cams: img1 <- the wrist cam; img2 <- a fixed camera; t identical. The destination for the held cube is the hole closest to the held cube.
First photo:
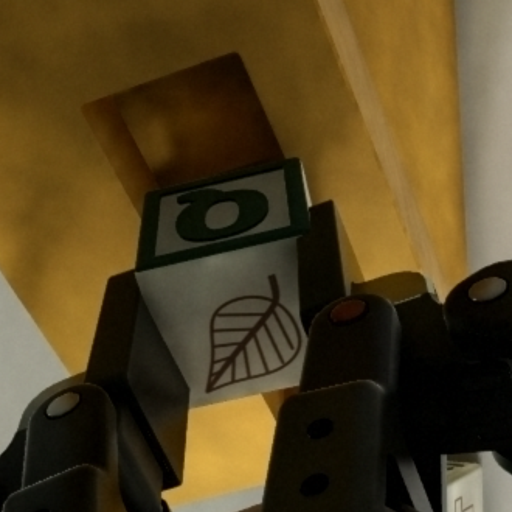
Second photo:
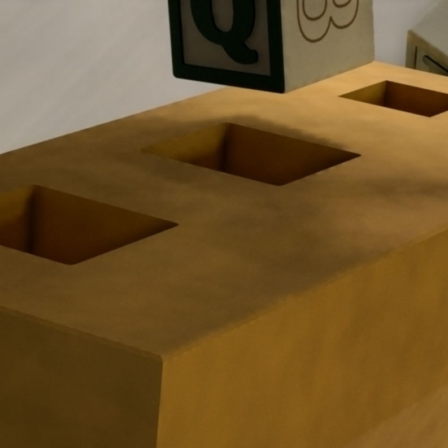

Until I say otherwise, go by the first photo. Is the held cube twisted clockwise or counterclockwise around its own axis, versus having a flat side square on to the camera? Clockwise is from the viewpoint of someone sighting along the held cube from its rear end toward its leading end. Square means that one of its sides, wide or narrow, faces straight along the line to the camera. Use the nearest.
counterclockwise
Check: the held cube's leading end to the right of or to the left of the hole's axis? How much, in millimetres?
right, 11.7 mm
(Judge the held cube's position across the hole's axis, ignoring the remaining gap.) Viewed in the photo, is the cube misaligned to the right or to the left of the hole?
Right
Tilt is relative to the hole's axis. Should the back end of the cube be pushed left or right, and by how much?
Left, 3°
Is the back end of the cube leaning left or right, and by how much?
Right, 3°
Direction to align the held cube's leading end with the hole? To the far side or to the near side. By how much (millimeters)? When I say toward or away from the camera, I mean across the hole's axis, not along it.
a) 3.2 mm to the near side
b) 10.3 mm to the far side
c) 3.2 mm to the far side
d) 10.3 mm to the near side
d
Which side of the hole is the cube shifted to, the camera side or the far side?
The far side, 10.3 mm.
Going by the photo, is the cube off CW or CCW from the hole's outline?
It's off 8° CW.
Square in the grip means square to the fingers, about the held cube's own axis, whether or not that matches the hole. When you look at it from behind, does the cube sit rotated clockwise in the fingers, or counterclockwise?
clockwise
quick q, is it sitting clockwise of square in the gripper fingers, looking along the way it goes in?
yes
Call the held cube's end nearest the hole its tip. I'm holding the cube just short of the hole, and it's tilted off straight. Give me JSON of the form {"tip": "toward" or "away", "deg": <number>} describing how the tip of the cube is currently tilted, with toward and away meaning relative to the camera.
{"tip": "away", "deg": 8}
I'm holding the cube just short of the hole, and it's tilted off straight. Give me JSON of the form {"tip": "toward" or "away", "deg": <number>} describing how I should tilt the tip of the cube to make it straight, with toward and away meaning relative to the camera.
{"tip": "toward", "deg": 8}
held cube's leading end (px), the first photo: (240, 240)
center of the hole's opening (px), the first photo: (192, 150)
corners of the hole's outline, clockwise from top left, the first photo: (77, 106), (237, 50), (300, 192), (151, 238)
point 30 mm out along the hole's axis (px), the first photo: (175, 238)
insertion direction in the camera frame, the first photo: [0.03, -0.60, 0.80]
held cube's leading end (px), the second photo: (274, 70)
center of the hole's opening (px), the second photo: (251, 152)
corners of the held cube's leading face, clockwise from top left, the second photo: (170, 78), (264, 47), (377, 62), (284, 96)
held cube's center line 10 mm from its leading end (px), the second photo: (271, 23)
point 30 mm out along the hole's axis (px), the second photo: (264, 6)
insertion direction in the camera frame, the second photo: [-0.08, 0.94, 0.32]
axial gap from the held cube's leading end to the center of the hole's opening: 13.6 mm
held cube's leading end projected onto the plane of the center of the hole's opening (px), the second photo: (268, 134)
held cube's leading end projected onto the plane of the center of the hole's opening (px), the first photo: (244, 201)
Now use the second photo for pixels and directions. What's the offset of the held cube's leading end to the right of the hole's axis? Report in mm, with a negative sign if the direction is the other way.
3.0
